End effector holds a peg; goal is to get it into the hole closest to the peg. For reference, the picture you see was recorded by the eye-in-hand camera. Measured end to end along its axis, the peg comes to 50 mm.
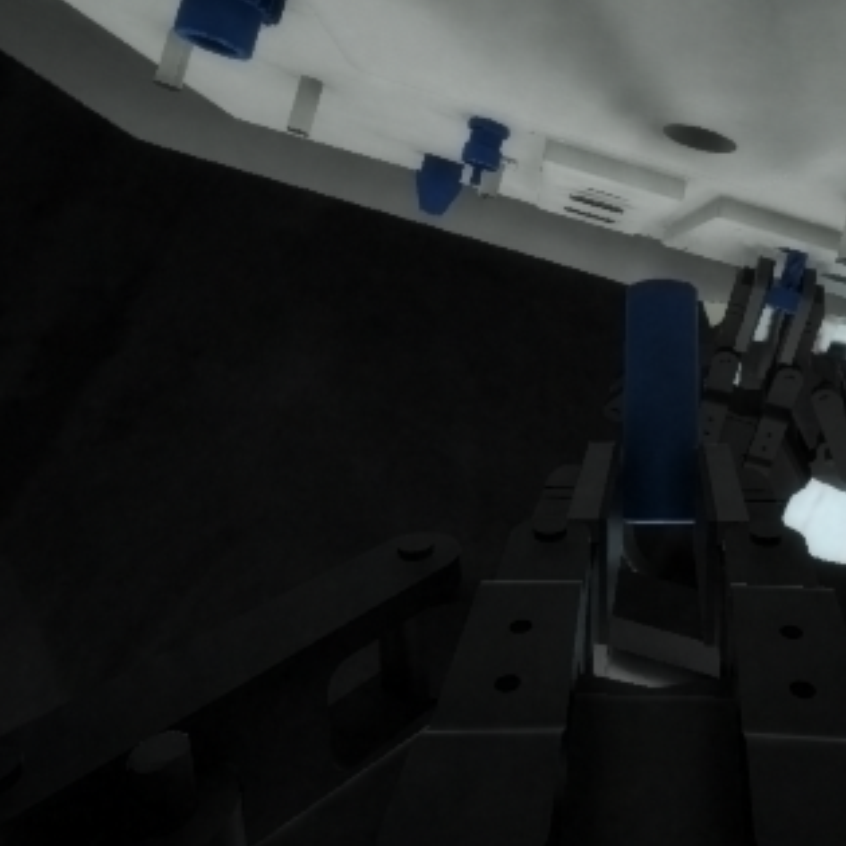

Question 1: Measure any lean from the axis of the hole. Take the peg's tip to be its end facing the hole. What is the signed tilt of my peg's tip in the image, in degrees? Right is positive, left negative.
-13°
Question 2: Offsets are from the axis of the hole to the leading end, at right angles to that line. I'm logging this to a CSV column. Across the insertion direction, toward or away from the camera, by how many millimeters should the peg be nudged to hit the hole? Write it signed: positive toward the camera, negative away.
4.6
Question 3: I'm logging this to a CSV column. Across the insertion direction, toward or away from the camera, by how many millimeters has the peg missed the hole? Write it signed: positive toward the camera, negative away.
-4.6
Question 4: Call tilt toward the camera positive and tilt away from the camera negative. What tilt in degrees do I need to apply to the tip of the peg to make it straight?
+15°
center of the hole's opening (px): (699, 139)
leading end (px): (662, 289)
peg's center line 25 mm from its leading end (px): (661, 400)
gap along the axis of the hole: 33.6 mm
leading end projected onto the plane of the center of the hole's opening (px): (699, 145)
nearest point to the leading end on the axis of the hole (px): (661, 287)
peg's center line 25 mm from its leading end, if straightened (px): (633, 397)
